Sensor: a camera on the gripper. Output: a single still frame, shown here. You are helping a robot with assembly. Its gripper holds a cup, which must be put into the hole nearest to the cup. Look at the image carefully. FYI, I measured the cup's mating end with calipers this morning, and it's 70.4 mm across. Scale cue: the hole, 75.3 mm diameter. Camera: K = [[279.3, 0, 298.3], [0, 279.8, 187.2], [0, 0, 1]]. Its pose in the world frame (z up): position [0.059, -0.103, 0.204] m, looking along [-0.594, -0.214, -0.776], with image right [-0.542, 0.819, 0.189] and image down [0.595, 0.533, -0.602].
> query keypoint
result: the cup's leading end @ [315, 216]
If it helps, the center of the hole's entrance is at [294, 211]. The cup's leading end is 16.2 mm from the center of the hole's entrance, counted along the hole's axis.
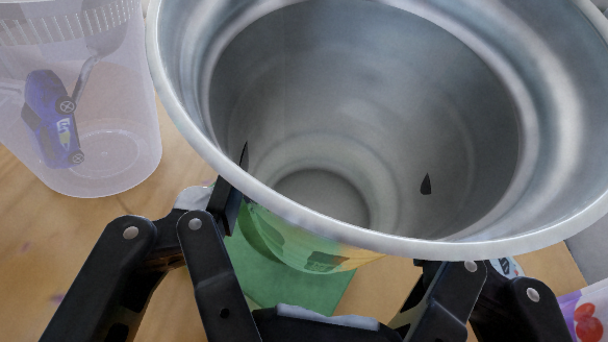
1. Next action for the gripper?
Tilt the cup's top 14.1 degrees away from the camera, pivoting on its leading end. Move the cup 13.5 mm left and 9.0 mm away from the camera. Then guide it straight in.

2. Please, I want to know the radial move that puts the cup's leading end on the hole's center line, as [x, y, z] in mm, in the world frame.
[-5.2, -15.4, 0.0]

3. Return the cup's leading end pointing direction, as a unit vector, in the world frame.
[-0.24, -0.04, -0.97]

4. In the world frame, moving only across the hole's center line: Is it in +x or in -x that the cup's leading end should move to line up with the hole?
-x

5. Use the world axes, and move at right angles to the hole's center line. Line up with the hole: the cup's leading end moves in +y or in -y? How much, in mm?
-y, 15.4 mm
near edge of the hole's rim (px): [273, 261]
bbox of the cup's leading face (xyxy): [260, 168, 369, 273]
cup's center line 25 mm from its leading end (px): [322, 201]
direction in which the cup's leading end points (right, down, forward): [-0.08, 0.42, 0.90]
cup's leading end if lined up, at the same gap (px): [299, 197]
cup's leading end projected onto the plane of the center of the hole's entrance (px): [309, 230]
